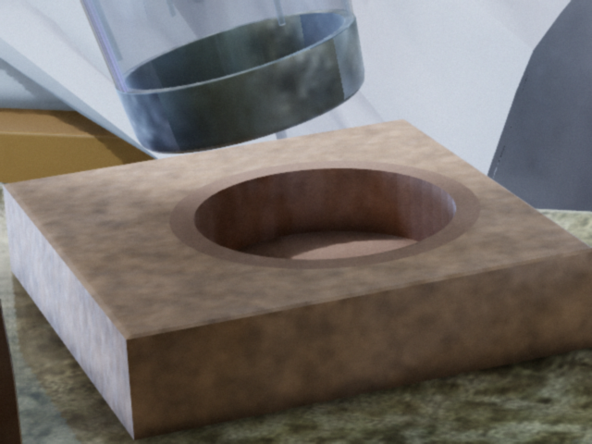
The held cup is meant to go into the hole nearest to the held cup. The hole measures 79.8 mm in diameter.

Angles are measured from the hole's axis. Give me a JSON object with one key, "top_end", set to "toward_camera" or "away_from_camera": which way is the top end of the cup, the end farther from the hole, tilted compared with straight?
{"top_end": "away_from_camera"}

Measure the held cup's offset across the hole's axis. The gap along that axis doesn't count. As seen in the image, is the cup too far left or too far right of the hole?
Too far left

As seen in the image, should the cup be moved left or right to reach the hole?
Right

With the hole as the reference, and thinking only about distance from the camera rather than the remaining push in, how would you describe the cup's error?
Further from the camera than the target

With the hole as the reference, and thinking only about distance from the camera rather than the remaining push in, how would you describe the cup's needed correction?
Closer to the camera

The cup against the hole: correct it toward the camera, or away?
toward the camera

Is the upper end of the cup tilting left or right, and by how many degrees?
Left, 13 degrees

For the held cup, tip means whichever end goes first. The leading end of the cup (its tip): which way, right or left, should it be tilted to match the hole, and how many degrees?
Left, 13°

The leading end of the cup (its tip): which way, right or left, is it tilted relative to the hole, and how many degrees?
Right, 13°
